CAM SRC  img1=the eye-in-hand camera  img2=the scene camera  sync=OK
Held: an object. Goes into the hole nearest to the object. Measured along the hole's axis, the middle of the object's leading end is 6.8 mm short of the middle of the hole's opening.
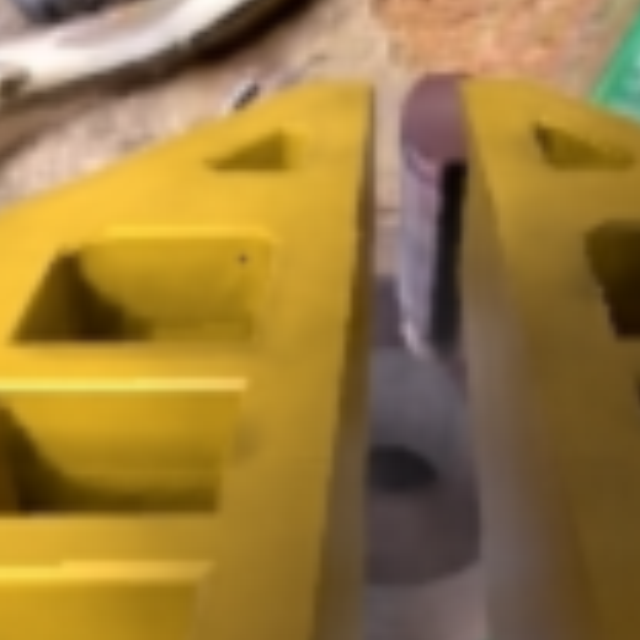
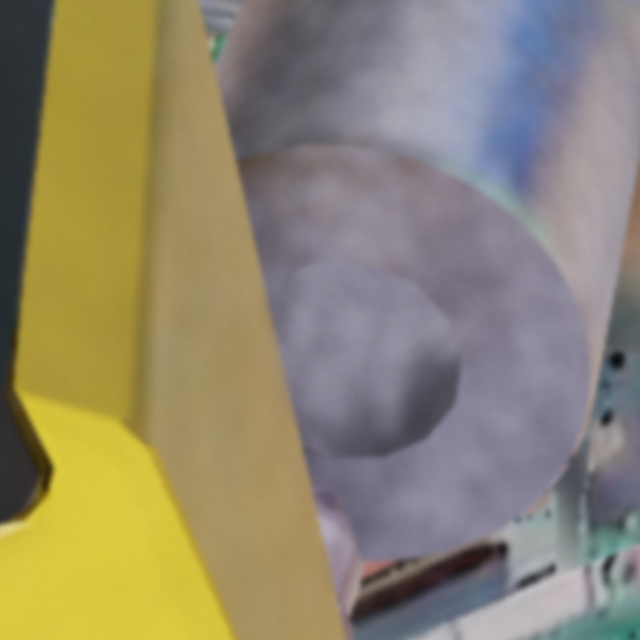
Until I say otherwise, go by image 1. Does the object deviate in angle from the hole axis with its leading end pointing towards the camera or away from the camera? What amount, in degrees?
0°
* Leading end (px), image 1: (439, 357)
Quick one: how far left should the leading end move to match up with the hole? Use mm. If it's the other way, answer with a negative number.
3.4
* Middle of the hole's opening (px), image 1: (393, 418)
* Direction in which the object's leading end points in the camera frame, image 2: [0.16, -0.51, 0.84]
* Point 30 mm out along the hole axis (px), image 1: (403, 247)
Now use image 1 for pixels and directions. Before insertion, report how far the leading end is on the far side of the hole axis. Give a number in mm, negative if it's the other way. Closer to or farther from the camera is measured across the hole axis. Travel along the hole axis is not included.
2.6
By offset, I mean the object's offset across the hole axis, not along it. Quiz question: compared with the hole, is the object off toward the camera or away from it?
Away from it
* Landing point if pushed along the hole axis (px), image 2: (345, 430)
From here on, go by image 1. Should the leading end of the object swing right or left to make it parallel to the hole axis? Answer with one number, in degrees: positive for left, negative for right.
1
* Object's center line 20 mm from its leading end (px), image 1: (445, 240)
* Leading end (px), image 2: (323, 503)
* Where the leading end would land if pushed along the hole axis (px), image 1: (435, 391)
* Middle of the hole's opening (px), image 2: (348, 361)
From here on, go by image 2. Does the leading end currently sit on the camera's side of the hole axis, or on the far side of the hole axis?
Far side
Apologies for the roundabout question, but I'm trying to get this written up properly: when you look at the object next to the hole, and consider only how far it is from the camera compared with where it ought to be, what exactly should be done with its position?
Move it closer to the camera
